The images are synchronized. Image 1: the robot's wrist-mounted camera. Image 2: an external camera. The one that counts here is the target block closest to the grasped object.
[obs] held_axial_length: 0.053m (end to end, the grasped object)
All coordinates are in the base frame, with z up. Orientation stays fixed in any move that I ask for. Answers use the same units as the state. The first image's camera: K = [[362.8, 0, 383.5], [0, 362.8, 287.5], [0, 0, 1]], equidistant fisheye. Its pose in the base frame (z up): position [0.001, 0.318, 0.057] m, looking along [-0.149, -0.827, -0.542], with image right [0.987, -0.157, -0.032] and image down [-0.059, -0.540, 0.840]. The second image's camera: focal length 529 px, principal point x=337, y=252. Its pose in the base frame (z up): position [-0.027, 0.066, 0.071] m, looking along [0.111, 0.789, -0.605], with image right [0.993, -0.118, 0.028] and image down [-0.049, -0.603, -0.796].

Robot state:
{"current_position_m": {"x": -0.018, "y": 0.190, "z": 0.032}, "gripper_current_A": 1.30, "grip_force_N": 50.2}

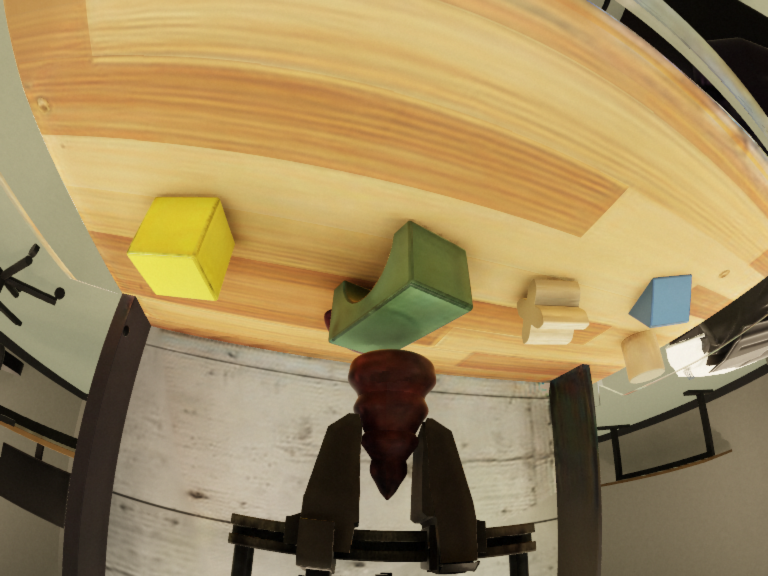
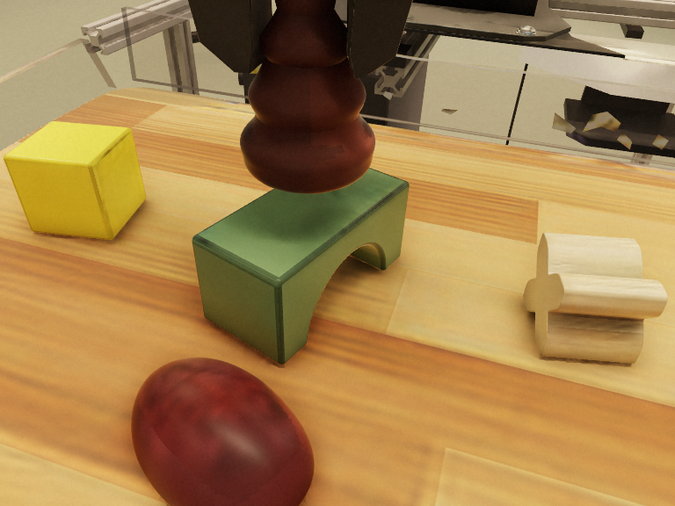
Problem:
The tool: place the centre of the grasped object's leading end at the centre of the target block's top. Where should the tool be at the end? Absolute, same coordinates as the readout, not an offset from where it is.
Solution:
{"x": -0.017, "y": 0.192, "z": 0.019}
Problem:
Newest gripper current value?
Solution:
1.30 A
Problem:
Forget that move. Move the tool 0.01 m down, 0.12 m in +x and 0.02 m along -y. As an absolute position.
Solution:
{"x": 0.102, "y": 0.170, "z": 0.022}
